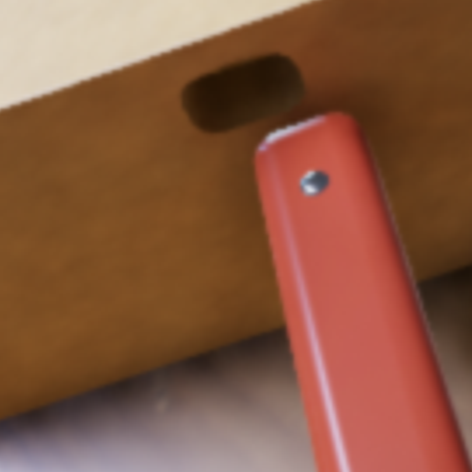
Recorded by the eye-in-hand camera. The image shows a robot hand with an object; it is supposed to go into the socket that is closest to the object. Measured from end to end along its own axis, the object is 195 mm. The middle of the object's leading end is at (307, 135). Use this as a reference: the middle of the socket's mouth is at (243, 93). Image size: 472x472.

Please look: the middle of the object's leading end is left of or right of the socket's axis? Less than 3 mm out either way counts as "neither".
Right
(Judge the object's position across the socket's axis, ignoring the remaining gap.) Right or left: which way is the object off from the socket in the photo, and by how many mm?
Right, 8 mm
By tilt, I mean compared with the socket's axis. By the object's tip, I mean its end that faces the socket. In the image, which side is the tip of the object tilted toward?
Left
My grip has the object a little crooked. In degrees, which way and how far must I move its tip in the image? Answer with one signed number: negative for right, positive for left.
-1.9°
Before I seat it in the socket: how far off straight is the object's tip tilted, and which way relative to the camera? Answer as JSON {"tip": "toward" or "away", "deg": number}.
{"tip": "toward", "deg": 2.1}
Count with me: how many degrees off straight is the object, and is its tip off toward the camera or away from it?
2.1 degrees, toward the camera.
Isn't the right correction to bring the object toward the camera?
Yes
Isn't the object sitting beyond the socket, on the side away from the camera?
Yes
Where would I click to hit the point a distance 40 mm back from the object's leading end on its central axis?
(368, 366)
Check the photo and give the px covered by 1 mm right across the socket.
6.9
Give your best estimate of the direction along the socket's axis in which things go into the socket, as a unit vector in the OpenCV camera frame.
[-0.18, -0.66, 0.73]
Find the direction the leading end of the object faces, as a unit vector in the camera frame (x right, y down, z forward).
[-0.22, -0.68, 0.70]
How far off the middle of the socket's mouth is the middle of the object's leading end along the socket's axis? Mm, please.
3 mm
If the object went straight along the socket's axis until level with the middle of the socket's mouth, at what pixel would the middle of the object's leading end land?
(305, 123)
